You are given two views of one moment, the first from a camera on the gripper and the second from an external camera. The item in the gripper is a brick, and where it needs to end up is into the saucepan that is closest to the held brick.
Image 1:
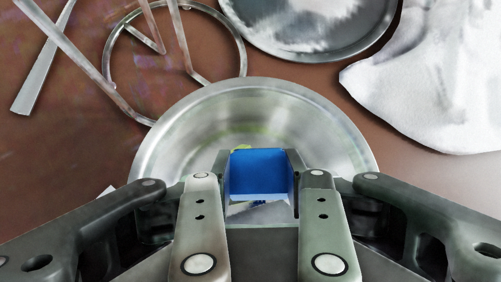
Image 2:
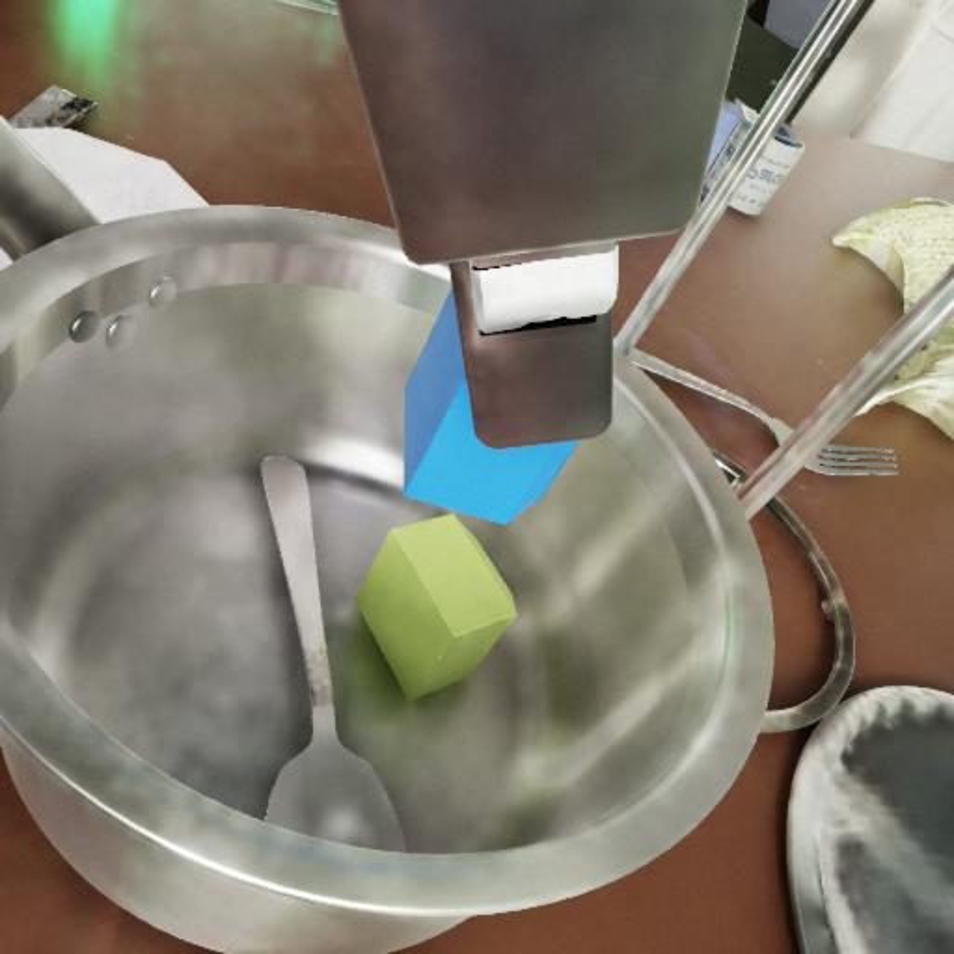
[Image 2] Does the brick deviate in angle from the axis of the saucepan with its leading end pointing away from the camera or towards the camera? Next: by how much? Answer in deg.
6 deg towards
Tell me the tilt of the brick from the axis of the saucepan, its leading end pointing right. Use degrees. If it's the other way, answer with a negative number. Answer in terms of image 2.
-1
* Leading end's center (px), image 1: [259, 182]
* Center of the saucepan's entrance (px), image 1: [258, 196]
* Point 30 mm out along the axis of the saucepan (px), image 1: [264, 193]
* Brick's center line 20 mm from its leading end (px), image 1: [259, 176]
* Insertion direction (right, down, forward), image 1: [-0.07, 0.24, 0.97]
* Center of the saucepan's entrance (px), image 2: [409, 450]
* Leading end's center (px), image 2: [456, 454]
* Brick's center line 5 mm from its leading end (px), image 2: [467, 435]
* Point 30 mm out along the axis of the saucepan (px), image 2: [469, 325]
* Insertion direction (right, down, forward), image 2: [-0.38, 0.65, 0.66]
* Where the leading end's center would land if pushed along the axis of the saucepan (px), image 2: [451, 462]
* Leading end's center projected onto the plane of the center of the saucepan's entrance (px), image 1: [258, 182]
